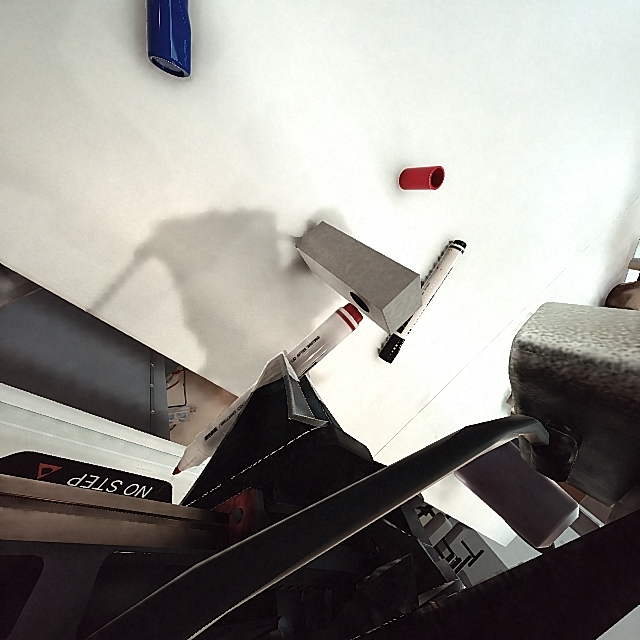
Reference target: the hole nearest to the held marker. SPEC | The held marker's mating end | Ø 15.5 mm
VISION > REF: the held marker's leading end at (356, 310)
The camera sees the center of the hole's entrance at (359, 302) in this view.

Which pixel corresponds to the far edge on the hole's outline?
(357, 304)

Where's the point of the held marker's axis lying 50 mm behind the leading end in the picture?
(290, 369)

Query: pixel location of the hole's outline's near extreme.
(361, 299)

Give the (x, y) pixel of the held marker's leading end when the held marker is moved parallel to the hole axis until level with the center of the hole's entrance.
(363, 304)

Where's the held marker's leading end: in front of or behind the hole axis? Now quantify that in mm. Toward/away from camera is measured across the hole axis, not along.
Can't tell exactly from this view: somewhere between 12.0 mm in front and 1.0 mm in front. A closer look or another angle would help.

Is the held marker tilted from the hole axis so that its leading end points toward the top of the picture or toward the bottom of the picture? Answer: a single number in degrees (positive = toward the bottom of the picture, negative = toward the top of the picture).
1

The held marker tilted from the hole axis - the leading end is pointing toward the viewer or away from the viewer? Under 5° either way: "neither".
neither

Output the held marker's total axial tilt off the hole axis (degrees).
1°
